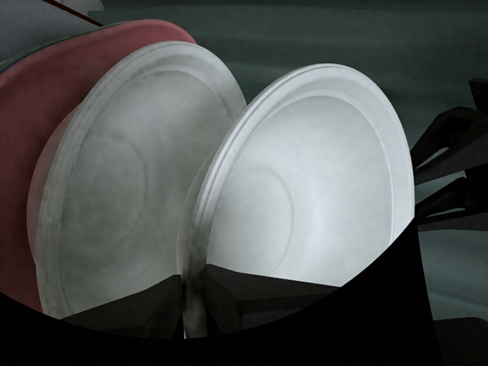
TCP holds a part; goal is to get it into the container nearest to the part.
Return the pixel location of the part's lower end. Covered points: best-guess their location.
(251,227)
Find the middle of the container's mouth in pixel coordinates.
(183,212)
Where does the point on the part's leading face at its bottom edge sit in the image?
(229,313)
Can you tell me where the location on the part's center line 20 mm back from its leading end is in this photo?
(285,236)
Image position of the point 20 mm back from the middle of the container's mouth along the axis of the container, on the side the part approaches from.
(224,222)
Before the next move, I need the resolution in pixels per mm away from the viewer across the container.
1.3
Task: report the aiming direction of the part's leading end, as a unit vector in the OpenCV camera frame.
[-0.70, -0.12, 0.70]
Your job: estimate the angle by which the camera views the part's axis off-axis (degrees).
48
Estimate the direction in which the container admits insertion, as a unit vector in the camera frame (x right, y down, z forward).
[-0.88, -0.17, 0.44]
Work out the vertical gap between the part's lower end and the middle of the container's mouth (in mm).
21.1
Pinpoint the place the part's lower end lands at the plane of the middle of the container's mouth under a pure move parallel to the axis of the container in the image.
(211,217)
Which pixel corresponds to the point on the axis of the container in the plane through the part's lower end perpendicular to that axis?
(227,223)
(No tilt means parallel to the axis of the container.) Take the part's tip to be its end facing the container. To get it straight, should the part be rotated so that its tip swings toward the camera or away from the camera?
Toward the camera
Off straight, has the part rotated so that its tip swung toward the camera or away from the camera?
Away from the camera
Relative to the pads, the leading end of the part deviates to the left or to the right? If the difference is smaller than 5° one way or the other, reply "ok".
left
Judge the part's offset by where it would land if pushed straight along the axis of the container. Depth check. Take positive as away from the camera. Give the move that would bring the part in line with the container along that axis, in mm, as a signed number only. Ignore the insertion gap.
-24.1
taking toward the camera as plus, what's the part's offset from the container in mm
-24.1 mm
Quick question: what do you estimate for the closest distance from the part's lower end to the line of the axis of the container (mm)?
24.1
